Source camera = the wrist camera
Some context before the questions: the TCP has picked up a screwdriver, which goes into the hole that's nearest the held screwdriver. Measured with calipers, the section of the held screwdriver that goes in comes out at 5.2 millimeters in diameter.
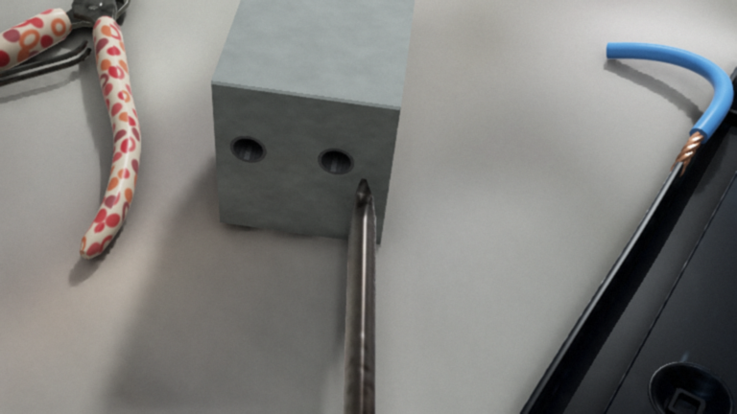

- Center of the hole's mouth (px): (336, 161)
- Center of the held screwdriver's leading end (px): (363, 180)
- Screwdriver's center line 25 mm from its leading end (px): (361, 271)
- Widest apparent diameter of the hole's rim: 30 px
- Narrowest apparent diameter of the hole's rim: 21 px
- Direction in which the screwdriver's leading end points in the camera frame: [0.01, -0.69, 0.73]
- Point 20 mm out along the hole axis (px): (321, 235)
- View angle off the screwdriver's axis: 42°
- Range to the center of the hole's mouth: 18.0 cm
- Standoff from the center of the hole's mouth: 3 mm
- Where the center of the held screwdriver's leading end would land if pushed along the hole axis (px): (365, 170)
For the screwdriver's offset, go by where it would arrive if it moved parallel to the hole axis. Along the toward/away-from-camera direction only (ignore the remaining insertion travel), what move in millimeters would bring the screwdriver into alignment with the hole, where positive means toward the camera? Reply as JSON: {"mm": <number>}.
{"mm": 1}
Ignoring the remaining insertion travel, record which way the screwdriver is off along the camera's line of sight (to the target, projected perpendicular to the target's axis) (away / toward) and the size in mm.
Away, 1 mm
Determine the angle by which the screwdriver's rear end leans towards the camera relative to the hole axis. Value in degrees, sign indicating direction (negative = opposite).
+5
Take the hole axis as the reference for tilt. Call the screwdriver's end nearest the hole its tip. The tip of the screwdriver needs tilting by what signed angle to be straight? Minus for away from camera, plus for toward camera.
+5°
